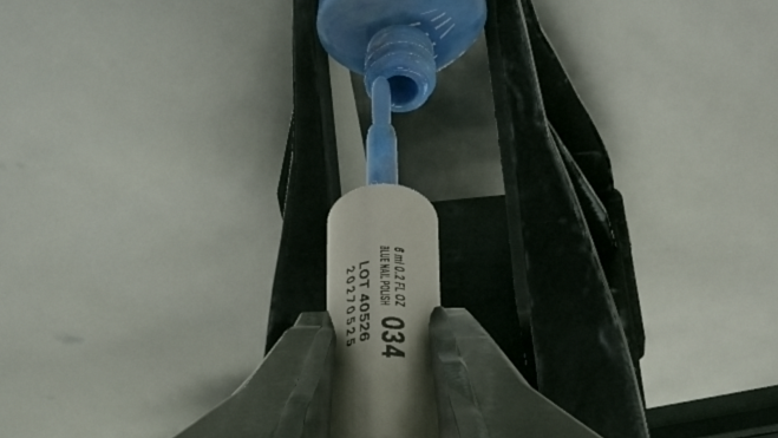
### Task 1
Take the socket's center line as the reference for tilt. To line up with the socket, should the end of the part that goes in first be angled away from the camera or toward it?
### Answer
toward

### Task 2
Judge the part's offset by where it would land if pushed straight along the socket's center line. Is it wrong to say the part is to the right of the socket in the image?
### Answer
Yes

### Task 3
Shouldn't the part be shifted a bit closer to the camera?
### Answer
No
